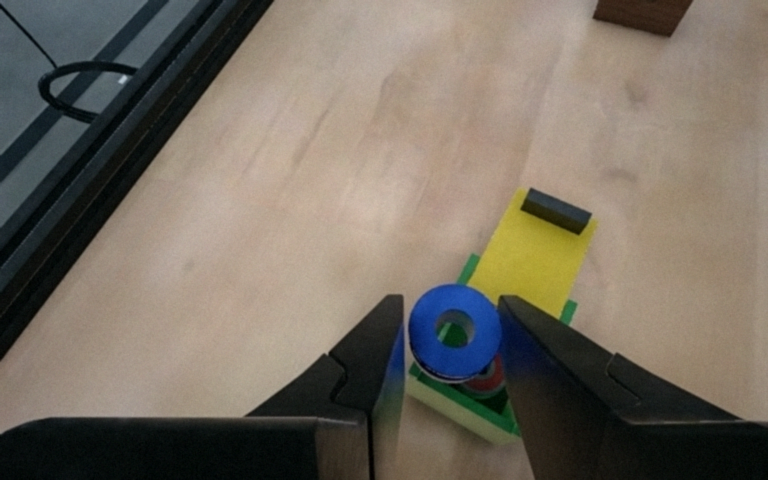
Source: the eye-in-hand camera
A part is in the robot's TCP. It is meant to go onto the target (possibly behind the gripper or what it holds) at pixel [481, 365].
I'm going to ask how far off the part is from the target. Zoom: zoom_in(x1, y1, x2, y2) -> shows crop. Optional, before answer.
zoom_in(300, 230, 530, 460)
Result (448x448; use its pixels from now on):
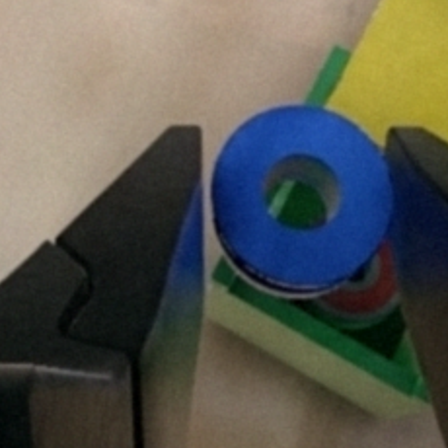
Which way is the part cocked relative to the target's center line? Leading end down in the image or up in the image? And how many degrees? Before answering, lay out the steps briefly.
Leading end at x=292, y=214
10 mm back along its center line: x=299, y=198
If it were straight, that would be at x=301, y=191
The difference has a component of 7.1 px down in the image
At about 8.65 px/mm, that's 7.1 / 8.65 = 0.8 mm
Its rear end leans asin(0.8 / 10) = 5° that way, so its leading end points up in the image
=> up, 5°
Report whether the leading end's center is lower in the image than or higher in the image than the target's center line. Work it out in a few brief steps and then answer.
Leading end at x=292, y=214, target at x=352, y=263
Gap along the axis ≈ 39.1 mm
Pushed straight on, it lands at x=269, y=276
Its miss has a component of 12.8 px down in the image
Scale that way ≈ 6.24 px/mm
Offset = 12.8 / 6.24 = 2.1 mm
=> lower
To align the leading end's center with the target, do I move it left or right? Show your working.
Leading end at x=292, y=214, target at x=352, y=263
Gap along the axis ≈ 39.1 mm
Pushed straight on, it lands at x=269, y=276
Its miss has a component of 84.5 px left
Scale that way ≈ 6.13 px/mm
Offset = 84.5 / 6.13 = 13.8 mm
=> right
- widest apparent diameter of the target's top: 123 px
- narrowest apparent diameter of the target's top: 110 px
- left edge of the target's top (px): x=294, y=263
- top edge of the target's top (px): x=347, y=205
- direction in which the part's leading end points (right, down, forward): [0.06, 0.38, 0.92]
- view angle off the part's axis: 11°
